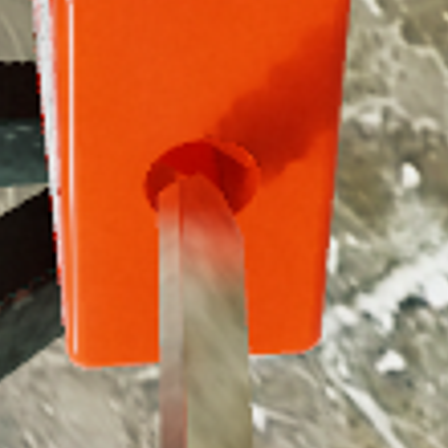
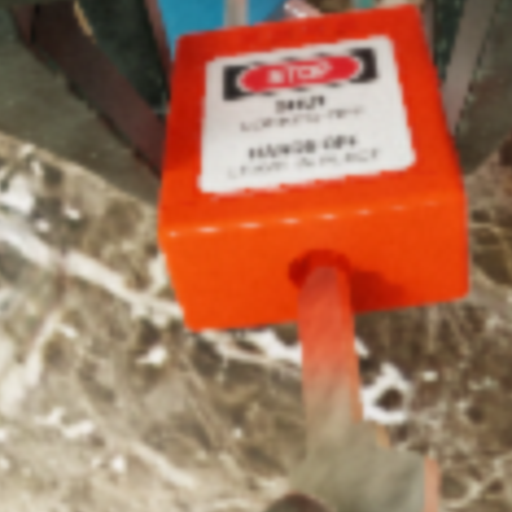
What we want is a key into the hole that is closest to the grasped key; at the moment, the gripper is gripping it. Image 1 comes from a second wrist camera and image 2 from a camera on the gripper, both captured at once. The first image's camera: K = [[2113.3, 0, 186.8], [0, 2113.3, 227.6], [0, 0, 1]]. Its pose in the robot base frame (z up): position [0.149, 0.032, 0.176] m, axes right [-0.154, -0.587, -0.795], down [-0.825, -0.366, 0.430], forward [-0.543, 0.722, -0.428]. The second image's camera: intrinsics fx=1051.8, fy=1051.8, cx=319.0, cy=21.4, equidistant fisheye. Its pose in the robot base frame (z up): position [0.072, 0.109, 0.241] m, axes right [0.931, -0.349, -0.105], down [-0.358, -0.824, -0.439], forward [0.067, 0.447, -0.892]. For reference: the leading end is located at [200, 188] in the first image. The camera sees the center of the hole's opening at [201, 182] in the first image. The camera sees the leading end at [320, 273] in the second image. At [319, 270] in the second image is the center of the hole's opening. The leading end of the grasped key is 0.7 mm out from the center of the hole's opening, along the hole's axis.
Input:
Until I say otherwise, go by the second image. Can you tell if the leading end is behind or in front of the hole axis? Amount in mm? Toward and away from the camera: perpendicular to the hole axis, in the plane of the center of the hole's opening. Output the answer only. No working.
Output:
in front, 0.2 mm
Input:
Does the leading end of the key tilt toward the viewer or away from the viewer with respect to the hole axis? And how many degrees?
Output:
away, 6°
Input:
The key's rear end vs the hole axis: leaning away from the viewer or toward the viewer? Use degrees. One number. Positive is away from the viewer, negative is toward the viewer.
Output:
-6
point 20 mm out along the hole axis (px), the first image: [238, 390]
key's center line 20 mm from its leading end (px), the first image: [206, 395]
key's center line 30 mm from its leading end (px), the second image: [337, 452]
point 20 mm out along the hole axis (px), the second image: [329, 393]
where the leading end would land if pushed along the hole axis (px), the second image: [320, 269]
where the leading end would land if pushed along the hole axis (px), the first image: [199, 182]
